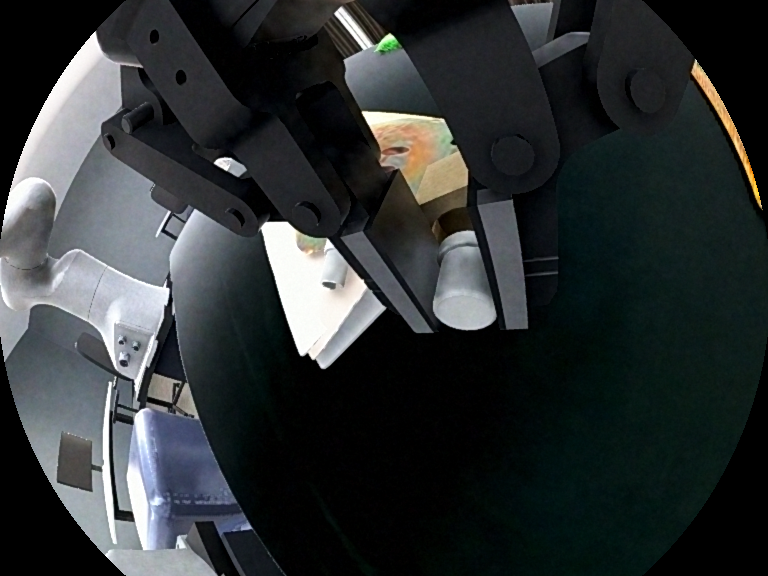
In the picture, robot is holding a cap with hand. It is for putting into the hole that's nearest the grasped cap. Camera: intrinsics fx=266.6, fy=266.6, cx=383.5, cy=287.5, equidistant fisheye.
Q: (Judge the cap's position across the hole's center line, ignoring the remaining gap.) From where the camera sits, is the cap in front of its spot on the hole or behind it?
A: behind
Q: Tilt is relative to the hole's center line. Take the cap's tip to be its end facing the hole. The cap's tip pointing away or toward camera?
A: away
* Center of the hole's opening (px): [470, 240]
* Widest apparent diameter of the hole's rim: 79 px
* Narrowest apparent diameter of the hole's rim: 60 px
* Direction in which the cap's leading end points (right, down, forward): [0.28, -0.76, 0.59]
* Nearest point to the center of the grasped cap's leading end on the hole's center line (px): [469, 248]
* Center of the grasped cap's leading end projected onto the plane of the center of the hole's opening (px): [471, 247]
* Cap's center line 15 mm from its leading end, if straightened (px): [465, 301]
